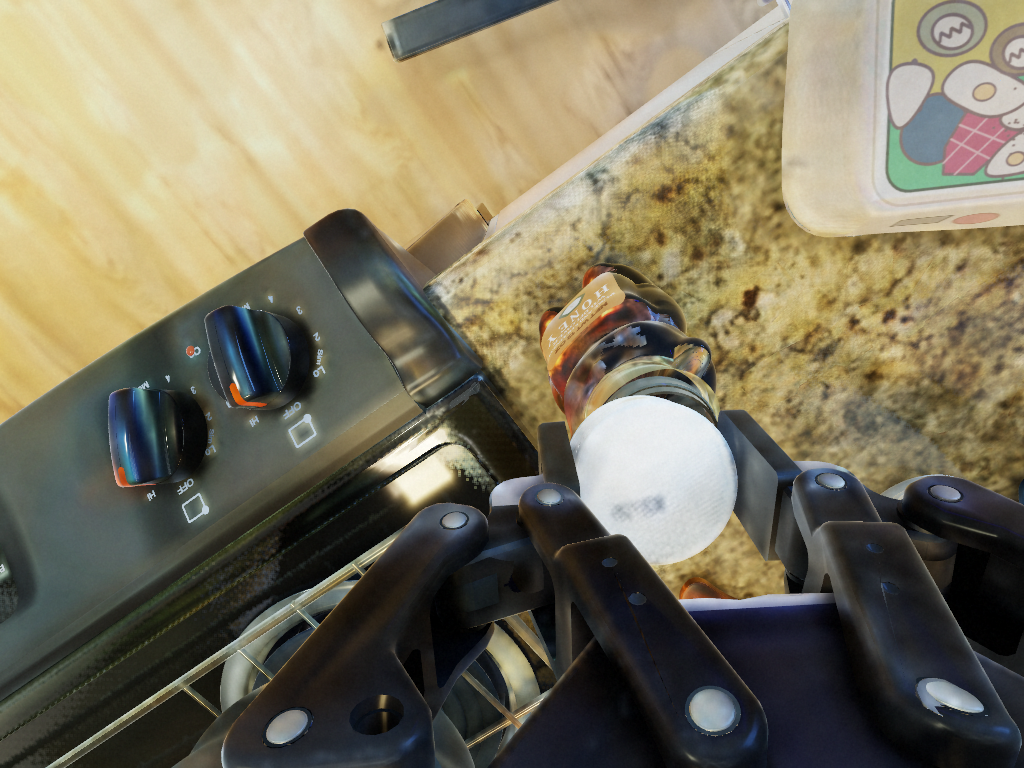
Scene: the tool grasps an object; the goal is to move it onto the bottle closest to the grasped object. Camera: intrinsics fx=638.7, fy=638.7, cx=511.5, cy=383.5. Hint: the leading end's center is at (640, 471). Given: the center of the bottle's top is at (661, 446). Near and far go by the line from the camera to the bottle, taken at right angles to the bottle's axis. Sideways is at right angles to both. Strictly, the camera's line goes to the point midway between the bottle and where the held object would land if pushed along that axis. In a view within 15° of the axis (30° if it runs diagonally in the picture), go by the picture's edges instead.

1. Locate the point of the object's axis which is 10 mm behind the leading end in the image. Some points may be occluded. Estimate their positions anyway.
(648, 477)
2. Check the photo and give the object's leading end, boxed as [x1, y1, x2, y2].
[563, 395, 716, 547]
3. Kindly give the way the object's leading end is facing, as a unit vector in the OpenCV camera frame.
[0.00, -0.02, 1.00]
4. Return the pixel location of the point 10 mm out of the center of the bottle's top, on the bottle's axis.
(669, 462)
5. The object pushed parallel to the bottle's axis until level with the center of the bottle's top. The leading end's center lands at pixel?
(633, 455)
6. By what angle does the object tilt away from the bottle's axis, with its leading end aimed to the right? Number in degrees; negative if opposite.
-8
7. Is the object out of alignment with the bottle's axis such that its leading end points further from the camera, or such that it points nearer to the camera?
further
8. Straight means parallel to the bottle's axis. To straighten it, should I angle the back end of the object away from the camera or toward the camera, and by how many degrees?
Away from the camera, 17 degrees
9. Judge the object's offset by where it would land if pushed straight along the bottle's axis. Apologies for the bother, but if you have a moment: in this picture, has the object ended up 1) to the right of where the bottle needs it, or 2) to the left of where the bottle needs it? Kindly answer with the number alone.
2
